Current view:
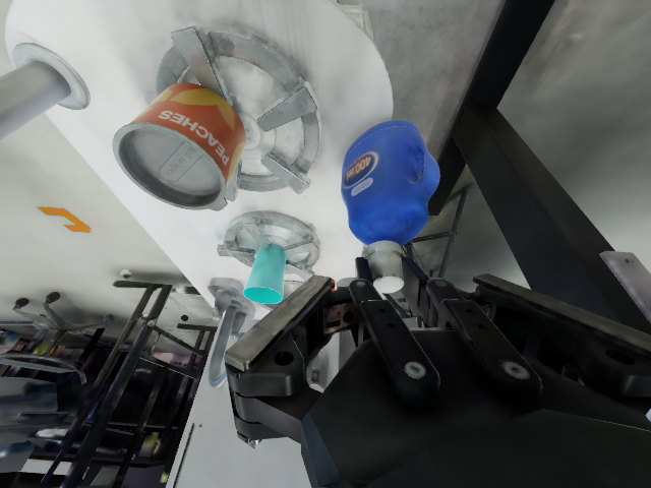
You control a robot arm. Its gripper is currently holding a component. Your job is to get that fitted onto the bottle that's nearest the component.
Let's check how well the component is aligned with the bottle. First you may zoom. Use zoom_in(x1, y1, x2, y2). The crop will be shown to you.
zoom_in(330, 200, 440, 310)
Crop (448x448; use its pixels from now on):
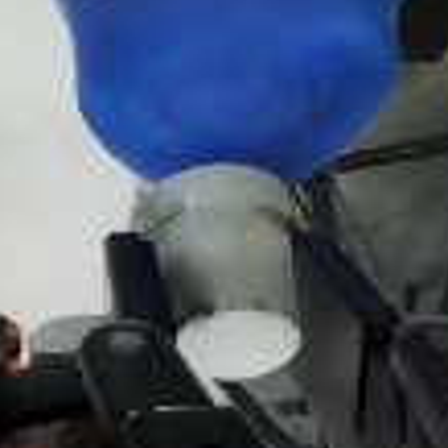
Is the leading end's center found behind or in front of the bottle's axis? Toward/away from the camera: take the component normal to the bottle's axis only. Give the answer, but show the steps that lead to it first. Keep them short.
Leading end at (213, 215), bottle at (255, 170)
Gap along the axis ≈ 4.2 mm
Pushed straight on, it lands at (211, 194)
Its miss has a component of 18.8 px away from the viewer
Scale that way ≈ 3.7 px/mm
Offset = 18.8 / 3.7 = 5.1 mm
So: Behind
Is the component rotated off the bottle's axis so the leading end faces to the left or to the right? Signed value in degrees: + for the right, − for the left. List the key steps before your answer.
Leading end at (213, 215)
20 mm back along its center line: (230, 319)
If it were straight, that would be at (224, 324)
The difference has a component of 6.9 px to the right
At about 6.81 px/mm, that's 6.9 / 6.81 = 1.0 mm
Its rear end leans asin(1.0 / 20) = 3° that way, so its leading end points to the left
So: -3
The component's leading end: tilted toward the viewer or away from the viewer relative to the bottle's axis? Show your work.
If it were straight, the component would be seen about 55° from end-on
It's seen about 51° from end-on
Its rear end leans 55 - 51 = 4° toward the viewer, so its leading end points away from the viewer
So: Away
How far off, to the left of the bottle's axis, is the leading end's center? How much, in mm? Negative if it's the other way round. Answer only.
+7.3
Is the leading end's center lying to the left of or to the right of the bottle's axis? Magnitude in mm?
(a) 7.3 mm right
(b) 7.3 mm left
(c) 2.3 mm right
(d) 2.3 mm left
b
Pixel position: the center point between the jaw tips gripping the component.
(211, 287)
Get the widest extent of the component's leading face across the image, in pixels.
159 px
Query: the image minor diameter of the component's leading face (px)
98 px
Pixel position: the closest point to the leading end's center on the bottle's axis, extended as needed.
(258, 191)
